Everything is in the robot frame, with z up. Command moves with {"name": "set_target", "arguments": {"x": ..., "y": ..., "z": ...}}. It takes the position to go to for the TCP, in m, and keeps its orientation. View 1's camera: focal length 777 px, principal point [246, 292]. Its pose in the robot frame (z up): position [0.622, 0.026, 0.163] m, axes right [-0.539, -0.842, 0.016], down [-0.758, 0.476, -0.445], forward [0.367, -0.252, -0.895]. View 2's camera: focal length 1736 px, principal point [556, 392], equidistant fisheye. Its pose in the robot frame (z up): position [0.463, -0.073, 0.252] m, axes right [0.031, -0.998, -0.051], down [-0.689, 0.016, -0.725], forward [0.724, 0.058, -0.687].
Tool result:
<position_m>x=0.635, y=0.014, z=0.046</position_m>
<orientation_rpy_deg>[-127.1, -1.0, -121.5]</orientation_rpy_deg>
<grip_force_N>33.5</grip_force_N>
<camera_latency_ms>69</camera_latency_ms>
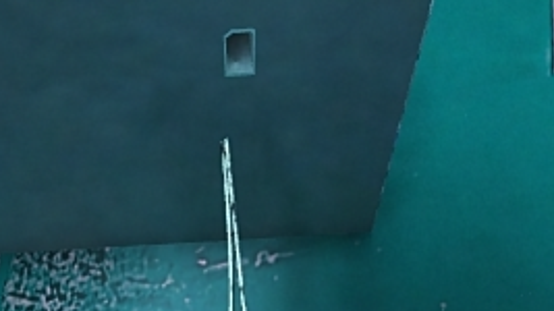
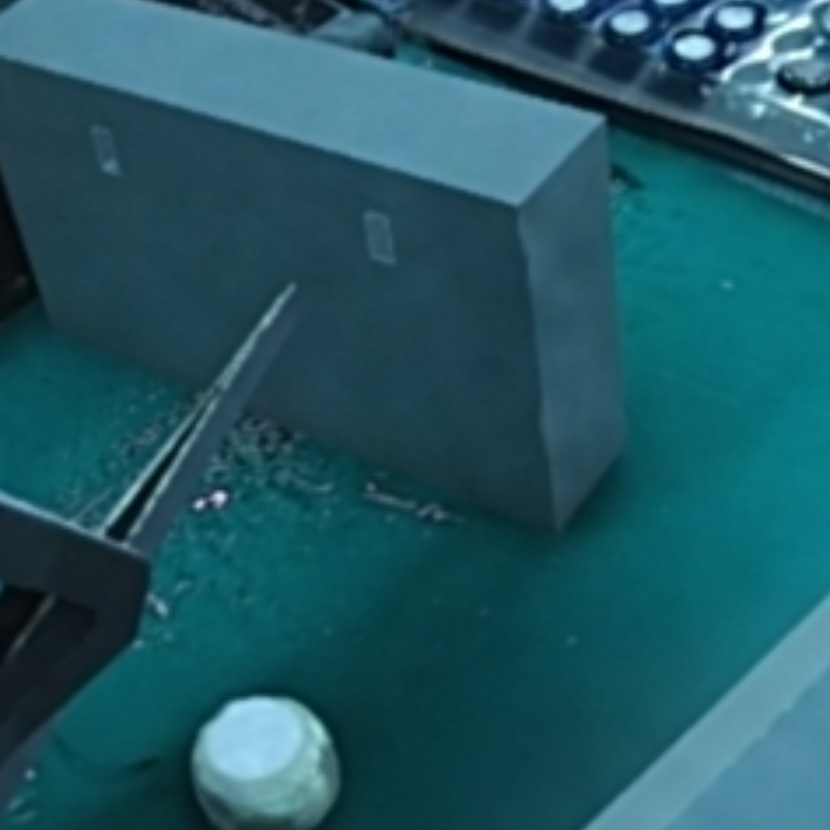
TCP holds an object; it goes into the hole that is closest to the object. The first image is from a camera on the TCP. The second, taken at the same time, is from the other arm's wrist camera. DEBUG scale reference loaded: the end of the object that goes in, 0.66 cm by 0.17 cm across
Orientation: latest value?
[-127.1, -1.0, -121.5]
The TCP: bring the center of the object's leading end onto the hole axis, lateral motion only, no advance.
{"name": "set_target", "arguments": {"x": 0.633, "y": 0.011, "z": 0.046}}
